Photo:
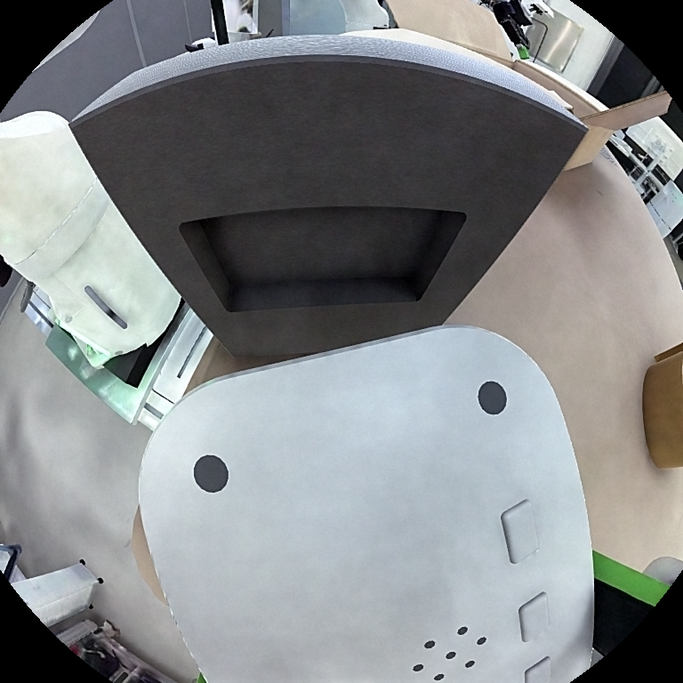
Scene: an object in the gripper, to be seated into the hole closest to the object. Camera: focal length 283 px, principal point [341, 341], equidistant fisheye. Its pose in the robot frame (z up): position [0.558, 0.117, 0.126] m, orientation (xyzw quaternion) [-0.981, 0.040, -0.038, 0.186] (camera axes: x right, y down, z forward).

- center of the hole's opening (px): [324, 267]
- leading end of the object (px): [333, 384]
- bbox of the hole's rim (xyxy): [175, 213, 469, 312]
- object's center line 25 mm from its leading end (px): [362, 492]

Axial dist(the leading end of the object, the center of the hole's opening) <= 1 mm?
no
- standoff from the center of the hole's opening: 35.1 mm
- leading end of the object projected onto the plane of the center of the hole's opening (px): [322, 258]
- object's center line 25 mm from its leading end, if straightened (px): [343, 495]

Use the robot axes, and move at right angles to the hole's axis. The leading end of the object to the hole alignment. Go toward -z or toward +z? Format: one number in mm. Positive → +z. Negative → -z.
-4.1

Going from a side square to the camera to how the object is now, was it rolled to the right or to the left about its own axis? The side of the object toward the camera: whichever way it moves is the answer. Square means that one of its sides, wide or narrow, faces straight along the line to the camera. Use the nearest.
right

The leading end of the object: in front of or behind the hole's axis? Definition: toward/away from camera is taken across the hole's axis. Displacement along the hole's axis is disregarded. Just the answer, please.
in front

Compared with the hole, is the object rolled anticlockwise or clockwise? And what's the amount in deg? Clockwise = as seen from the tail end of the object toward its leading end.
anticlockwise, 0.9°

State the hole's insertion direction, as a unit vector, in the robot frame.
[0.00, 1.00, 0.00]

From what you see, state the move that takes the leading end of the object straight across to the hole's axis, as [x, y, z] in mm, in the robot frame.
[0.6, 0.0, -4.1]

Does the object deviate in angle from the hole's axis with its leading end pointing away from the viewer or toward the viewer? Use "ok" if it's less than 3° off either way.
ok

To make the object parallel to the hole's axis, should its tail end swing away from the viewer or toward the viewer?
away

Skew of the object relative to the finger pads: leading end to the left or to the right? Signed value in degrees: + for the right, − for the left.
0.2

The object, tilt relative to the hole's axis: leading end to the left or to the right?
left

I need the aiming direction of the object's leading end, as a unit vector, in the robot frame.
[-0.16, 0.99, -0.04]

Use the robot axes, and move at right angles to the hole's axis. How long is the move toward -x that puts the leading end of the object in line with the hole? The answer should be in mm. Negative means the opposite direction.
-0.6
